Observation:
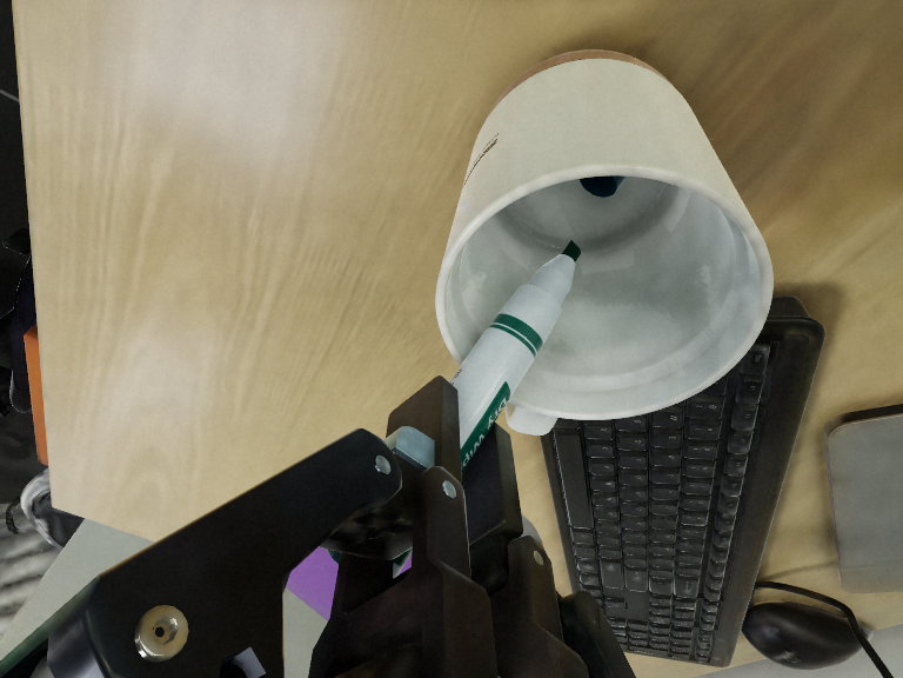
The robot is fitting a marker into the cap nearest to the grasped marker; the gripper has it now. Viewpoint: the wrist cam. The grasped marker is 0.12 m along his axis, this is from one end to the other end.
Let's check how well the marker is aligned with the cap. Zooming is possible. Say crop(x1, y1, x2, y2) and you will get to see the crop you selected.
crop(510, 130, 700, 320)
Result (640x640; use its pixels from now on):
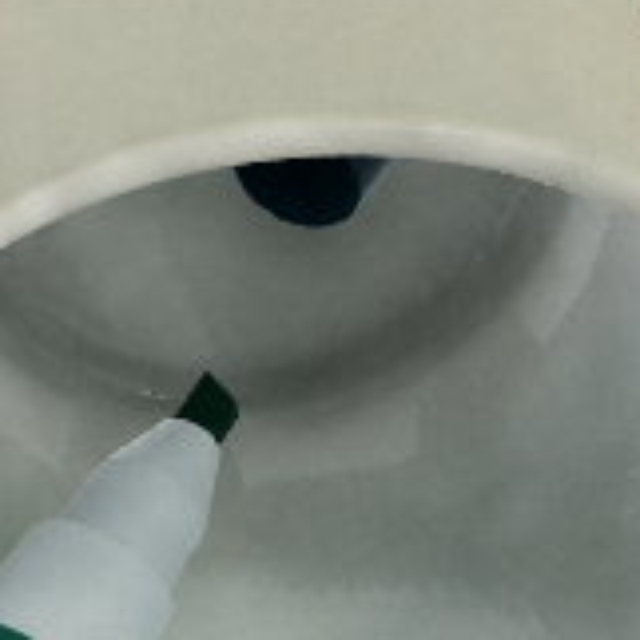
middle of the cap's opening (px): x=294, y=176
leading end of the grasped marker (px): x=220, y=381
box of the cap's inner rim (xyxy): [235, 124, 356, 225]
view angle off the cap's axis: 50°
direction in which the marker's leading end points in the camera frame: [0.56, -0.78, 0.28]
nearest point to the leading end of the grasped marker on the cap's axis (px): x=192, y=330
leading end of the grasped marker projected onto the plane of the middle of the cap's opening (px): x=319, y=229
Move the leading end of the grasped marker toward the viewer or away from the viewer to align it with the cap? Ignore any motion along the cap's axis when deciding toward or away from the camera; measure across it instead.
toward
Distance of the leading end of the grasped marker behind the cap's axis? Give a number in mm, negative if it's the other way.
+4.8
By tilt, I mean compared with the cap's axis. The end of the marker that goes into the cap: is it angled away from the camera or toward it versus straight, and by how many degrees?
Toward the camera, 2°
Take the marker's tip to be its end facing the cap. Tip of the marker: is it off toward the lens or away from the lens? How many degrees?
Toward the lens, 2°
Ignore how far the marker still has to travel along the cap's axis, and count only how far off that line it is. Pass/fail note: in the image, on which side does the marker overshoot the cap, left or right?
Right
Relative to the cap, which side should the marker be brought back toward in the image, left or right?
Left
